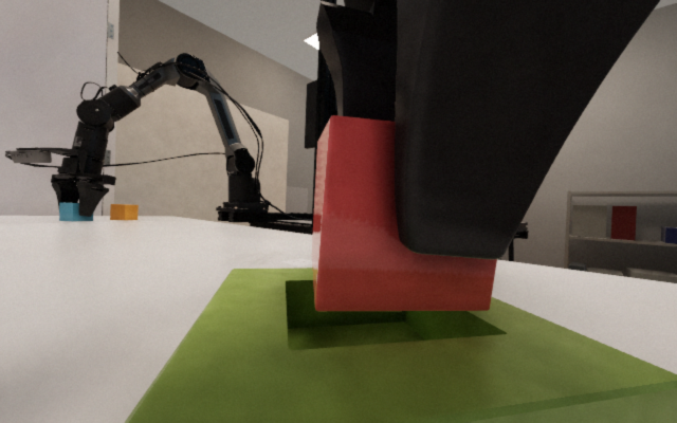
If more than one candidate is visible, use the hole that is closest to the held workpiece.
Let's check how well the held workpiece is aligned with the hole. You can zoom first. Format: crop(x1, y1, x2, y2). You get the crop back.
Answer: crop(240, 43, 620, 423)
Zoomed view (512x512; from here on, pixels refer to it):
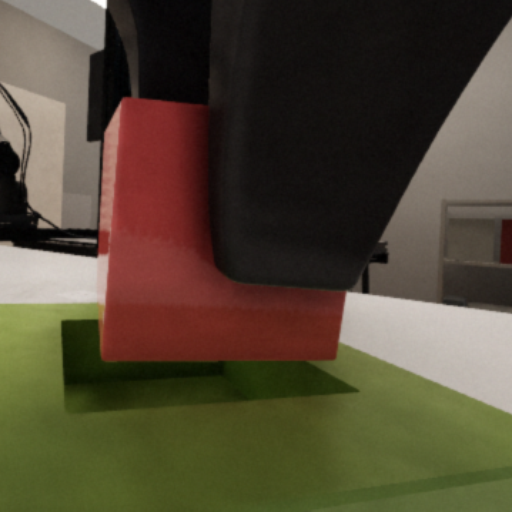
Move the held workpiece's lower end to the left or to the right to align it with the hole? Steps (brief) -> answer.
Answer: Bottom at (189, 316), hole at (174, 347)
Gap along the axis ≈ 5.1 mm
Pushed straight in, it lands at (188, 339)
Its miss has a component of 13.9 px to the right
Scale that way ≈ 4.83 px/mm
Offset = 13.9 / 4.83 = 2.9 mm
Answer: Left
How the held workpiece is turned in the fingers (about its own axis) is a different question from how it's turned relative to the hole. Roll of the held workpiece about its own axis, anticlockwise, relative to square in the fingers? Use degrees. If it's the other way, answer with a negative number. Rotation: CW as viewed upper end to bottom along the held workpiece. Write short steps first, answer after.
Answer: Across its bottom, its midline runs from (96, 315) to (276, 317)
Square in the fingers, that would run from (97, 316) to (274, 315)
So it's rolled about 3° clockwise
Answer: -3
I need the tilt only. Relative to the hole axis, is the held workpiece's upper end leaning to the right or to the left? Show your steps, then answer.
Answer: Bottom at (189, 316)
30 mm back along its center line: (202, 177)
If it were straight, that would be at (195, 178)
The difference has a component of 6.4 px to the right
At about 4.8 px/mm, that's 6.4 / 4.8 = 1.3 mm
Its upper end leans asin(1.3 / 30) = 2° that way, so its bottom points to the left
Answer: Right
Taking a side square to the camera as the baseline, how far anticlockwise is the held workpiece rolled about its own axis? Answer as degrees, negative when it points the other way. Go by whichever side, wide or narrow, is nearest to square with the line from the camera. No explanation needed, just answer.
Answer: +19
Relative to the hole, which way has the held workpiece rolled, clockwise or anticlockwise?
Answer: Clockwise
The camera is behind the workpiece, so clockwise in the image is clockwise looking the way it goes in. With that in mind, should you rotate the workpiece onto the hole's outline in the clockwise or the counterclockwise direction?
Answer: Rotate it in the counterclockwise direction.
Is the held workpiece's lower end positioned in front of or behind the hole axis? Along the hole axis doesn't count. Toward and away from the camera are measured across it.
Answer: Behind
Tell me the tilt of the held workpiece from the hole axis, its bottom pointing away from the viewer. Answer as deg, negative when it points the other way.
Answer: +7
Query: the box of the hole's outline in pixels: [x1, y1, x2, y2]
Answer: [57, 316, 362, 415]
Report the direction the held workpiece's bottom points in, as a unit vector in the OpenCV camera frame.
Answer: [-0.07, 0.99, 0.13]
